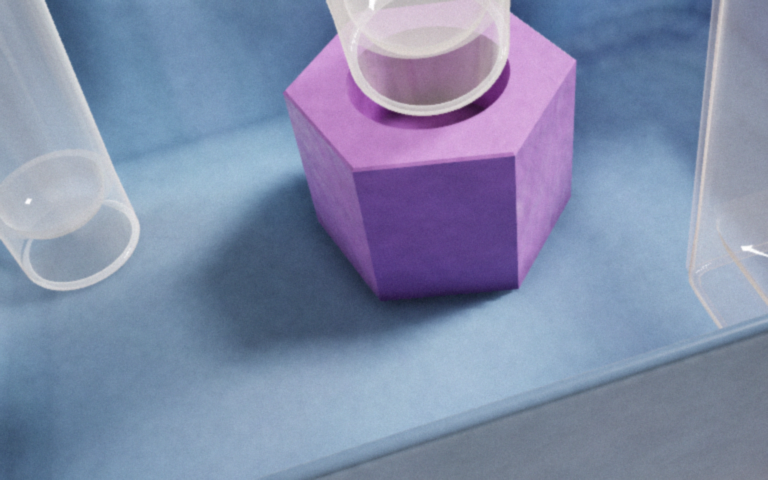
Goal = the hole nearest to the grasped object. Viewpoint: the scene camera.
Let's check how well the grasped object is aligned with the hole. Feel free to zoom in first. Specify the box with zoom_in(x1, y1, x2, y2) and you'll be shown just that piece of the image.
zoom_in(280, 0, 630, 350)
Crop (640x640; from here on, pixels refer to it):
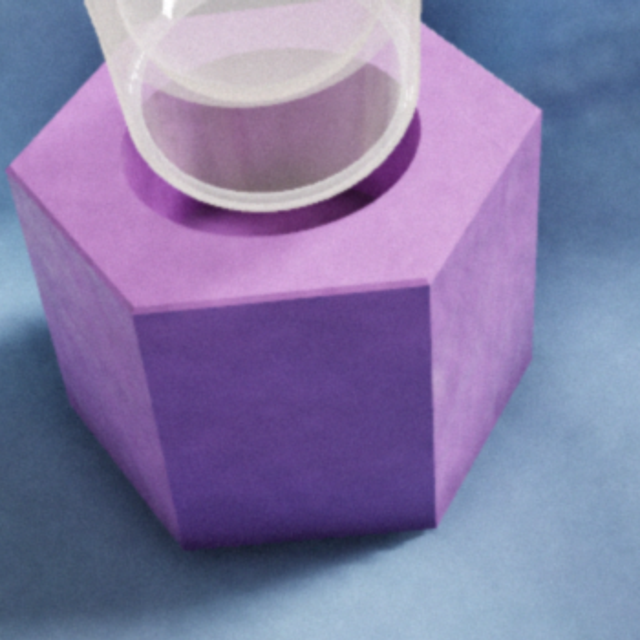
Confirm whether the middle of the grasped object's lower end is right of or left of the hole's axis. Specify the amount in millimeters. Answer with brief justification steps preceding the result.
Leading end at [270, 89], hole at [268, 136]
Gap along the axis ≈ 6.8 mm
Pushed straight in, it lands at [276, 137]
Its miss has a component of 7.1 px right
Scale that way ≈ 8.47 px/mm
Offset = 7.1 / 8.47 = 0.8 mm
Answer: 0.8 mm right
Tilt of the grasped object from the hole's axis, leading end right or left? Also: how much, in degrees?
1° right
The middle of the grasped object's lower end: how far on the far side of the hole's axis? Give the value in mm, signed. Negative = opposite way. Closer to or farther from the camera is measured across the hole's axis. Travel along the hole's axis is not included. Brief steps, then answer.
Leading end at [270, 89], hole at [268, 136]
Gap along the axis ≈ 6.8 mm
Pushed straight in, it lands at [276, 137]
Its miss has a component of 1.5 px closer to the camera
Scale that way ≈ 5.2 px/mm
Offset = 1.5 / 5.2 = 0.3 mm
Answer: -0.3
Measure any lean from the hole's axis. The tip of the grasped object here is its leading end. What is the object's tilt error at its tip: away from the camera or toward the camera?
The tip is off by 17° away from the camera.
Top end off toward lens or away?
toward
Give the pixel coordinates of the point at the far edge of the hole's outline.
[259, 50]
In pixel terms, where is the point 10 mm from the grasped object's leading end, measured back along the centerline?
[262, 33]
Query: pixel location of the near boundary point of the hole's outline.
[280, 235]
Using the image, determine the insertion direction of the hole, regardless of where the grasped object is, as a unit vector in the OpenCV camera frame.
[0.13, 0.66, 0.74]
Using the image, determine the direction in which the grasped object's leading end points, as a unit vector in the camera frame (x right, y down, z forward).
[0.14, 0.41, 0.90]
